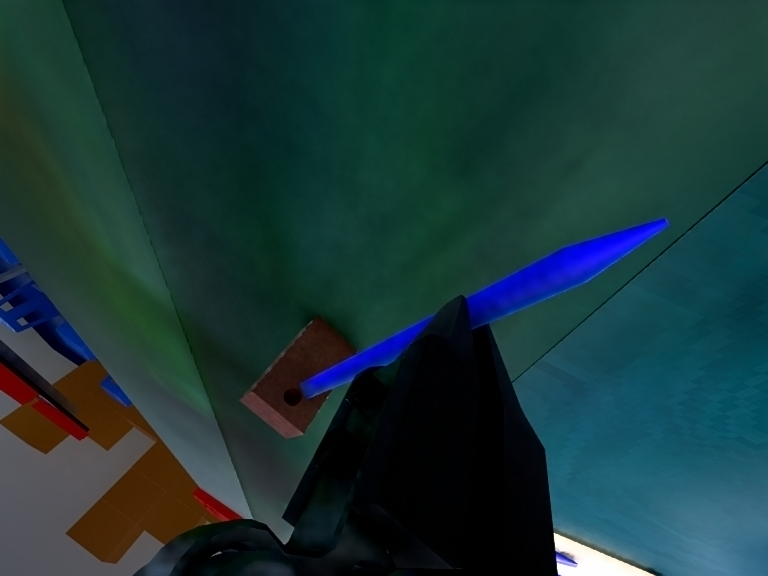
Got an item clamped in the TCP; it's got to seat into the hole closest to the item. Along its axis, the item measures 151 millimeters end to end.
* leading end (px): [303, 391]
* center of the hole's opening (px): [292, 396]
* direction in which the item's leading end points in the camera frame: [-0.59, 0.42, 0.69]
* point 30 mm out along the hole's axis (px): [317, 384]
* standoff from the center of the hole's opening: 9 mm
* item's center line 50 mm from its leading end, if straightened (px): [353, 366]
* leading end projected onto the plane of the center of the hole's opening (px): [296, 394]
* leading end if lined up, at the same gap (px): [299, 393]
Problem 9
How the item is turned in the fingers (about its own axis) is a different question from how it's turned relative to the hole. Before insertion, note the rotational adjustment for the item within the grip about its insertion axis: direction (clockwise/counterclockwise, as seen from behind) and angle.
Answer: Counterclockwise, 25°
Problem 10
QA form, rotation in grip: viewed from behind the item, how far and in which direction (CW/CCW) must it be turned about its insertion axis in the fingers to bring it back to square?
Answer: 25° CCW
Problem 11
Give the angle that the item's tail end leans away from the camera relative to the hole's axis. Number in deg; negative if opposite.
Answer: 1
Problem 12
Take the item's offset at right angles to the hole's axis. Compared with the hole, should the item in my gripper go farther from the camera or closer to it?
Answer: It should go closer to the camera.
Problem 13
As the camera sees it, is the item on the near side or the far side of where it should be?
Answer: the far side
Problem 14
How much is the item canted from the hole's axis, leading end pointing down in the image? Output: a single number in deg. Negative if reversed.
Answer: -1
